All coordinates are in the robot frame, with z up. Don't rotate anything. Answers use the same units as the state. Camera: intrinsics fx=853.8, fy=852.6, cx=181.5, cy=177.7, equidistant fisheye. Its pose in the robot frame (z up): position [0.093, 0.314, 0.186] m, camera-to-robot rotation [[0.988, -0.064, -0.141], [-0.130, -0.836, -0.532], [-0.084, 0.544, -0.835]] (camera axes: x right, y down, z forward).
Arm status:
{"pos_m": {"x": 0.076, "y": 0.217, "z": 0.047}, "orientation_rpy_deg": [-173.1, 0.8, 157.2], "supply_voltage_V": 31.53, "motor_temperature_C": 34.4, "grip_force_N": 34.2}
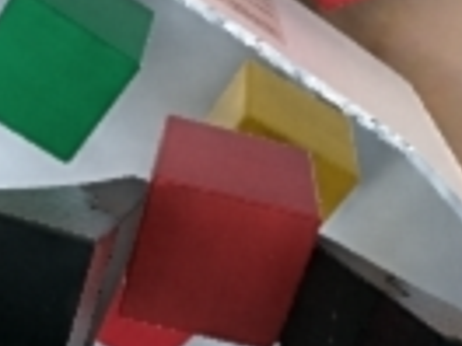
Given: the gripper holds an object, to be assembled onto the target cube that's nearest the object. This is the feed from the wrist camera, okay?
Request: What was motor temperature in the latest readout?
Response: 34.4 C

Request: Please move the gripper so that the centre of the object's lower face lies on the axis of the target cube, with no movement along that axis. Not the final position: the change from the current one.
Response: {"x": 0.009, "y": -0.008, "z": 0.000}

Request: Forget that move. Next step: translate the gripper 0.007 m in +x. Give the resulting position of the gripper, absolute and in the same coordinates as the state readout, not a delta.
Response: {"x": 0.083, "y": 0.217, "z": 0.047}
